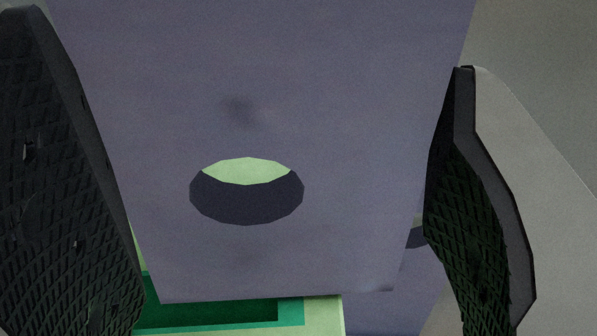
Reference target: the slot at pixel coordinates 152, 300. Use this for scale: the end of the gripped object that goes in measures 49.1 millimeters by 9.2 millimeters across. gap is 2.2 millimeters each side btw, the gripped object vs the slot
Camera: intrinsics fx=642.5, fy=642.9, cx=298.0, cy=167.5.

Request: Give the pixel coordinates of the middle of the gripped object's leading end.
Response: [276, 277]
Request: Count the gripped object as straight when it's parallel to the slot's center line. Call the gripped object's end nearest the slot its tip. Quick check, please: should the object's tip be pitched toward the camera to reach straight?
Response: Yes
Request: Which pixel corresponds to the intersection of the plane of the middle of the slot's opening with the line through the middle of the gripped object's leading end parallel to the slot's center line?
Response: [277, 287]
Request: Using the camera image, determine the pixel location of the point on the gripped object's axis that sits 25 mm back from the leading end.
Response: [270, 211]
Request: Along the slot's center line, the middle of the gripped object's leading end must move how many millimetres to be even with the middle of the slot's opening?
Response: 3.4 mm
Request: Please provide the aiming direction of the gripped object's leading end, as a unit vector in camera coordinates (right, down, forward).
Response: [0.02, 0.62, 0.79]
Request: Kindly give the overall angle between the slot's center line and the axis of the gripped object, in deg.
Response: 7.6
